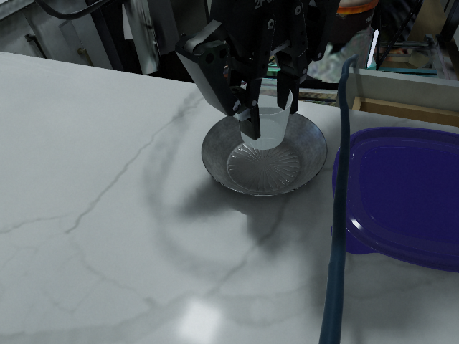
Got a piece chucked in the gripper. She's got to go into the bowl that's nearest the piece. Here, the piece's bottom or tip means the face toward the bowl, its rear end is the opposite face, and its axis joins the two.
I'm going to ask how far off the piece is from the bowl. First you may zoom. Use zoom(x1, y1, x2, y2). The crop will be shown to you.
zoom(150, 30, 410, 290)
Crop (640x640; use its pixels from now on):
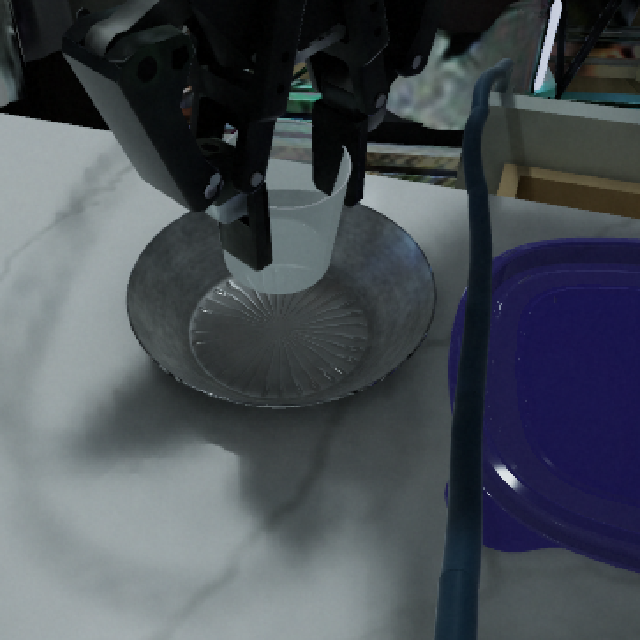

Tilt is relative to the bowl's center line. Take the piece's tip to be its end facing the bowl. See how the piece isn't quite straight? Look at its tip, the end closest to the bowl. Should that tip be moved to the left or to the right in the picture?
Right

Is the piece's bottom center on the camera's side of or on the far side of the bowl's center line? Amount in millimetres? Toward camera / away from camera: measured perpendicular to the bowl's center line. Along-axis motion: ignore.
9 mm to the camera's side

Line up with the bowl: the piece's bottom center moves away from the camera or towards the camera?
away

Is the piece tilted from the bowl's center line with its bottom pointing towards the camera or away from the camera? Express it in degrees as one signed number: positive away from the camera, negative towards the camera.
5.7

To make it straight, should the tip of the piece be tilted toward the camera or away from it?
The tip should be tilted 5.7° toward the camera.
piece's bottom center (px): [276, 254]
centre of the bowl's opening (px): [277, 283]
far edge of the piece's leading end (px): [276, 216]
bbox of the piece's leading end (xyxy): [223, 217, 329, 296]
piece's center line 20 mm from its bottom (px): [279, 219]
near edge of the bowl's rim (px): [279, 403]
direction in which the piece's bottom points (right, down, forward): [0.03, 0.58, 0.82]
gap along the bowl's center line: 25 mm
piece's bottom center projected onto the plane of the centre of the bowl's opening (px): [277, 298]
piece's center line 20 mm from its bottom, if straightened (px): [276, 216]
